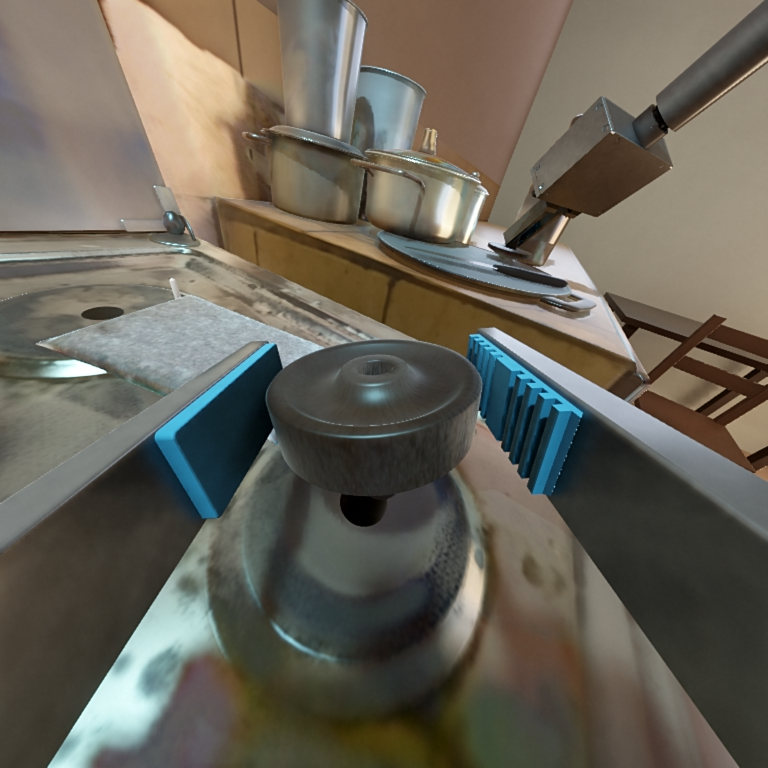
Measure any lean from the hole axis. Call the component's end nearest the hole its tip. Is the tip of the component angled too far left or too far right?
Too far right
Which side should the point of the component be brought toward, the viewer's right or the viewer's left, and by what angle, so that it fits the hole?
The viewer's left, 17°
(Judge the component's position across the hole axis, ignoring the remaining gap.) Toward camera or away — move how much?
2 mm toward the camera.
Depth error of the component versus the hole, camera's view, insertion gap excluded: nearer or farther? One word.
farther
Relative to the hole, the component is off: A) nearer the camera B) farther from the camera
B
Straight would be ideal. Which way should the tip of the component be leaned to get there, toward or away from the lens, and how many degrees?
Away from the lens, 6°
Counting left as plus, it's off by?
-5 mm
